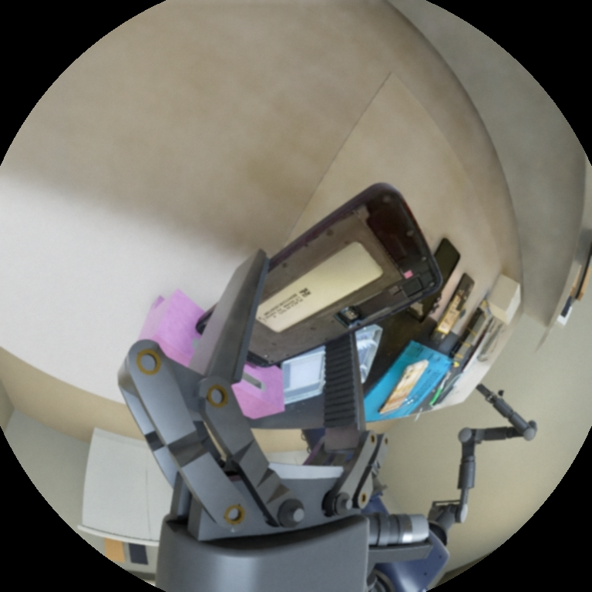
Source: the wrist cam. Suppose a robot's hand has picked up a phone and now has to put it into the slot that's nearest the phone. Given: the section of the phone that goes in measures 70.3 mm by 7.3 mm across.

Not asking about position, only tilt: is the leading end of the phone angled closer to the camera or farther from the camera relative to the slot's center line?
farther
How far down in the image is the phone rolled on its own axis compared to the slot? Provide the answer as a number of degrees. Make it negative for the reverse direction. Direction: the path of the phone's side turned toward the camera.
0
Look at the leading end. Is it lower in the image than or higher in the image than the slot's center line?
higher
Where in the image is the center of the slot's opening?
(233, 368)
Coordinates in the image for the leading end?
(230, 348)
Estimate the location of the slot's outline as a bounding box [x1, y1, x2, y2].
[197, 341, 261, 389]
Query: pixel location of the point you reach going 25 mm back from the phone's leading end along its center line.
(249, 337)
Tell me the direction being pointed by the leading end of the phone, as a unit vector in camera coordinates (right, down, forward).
[-0.74, 0.45, 0.51]
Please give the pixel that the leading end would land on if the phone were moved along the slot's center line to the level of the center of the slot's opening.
(224, 351)
